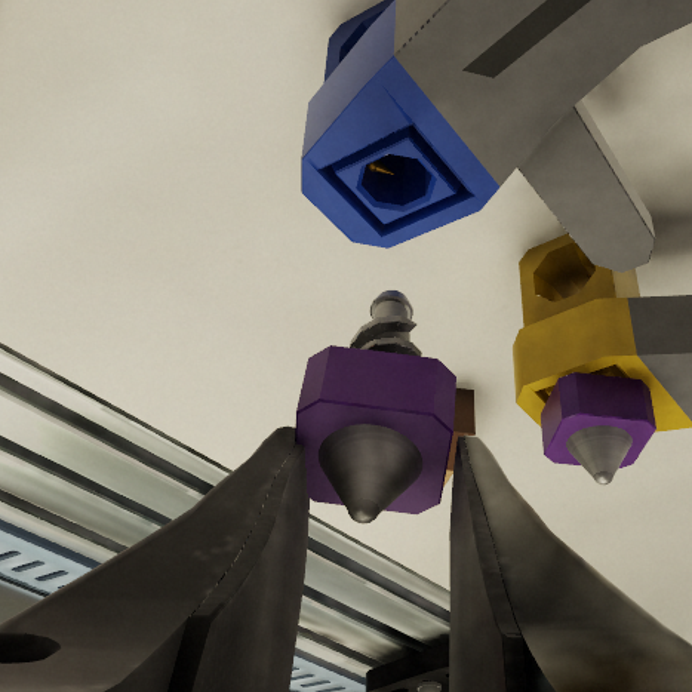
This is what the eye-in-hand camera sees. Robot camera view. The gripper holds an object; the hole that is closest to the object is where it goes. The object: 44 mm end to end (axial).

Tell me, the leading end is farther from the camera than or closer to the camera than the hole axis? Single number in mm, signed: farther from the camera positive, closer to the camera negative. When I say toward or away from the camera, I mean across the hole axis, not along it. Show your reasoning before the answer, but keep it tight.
Leading end at (392, 301), hole at (396, 183)
Gap along the axis ≈ 24.5 mm
Pushed straight in, it lands at (396, 195)
Its miss has a component of 12.3 px farther from the camera
Scale that way ≈ 4.01 px/mm
Offset = 12.3 / 4.01 = 3.1 mm
Answer: 3.1
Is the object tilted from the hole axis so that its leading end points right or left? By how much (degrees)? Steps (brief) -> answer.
Leading end at (392, 301)
30 mm back along its center line: (373, 438)
If it were straight, that would be at (387, 462)
The difference has a component of 14.6 px left
At about 7.05 px/mm, that's 14.6 / 7.05 = 2.1 mm
Its tail end leans asin(2.1 / 30) = 4° that way, so its leading end points right
Answer: right, 4 deg
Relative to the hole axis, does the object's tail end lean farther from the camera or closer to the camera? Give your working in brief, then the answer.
If it were straight, the object would be seen about 51° from end-on
It's seen about 40° from end-on
Its tail end leans 51 - 40 = 11° closer to the camera, so its leading end points farther from the camera
Answer: closer
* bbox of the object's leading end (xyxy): [374, 286, 411, 315]
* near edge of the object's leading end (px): (393, 286)
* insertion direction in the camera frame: [0.02, -0.75, 0.66]
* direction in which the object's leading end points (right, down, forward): [0.08, -0.61, 0.79]
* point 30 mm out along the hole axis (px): (391, 316)
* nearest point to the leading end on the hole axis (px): (392, 289)
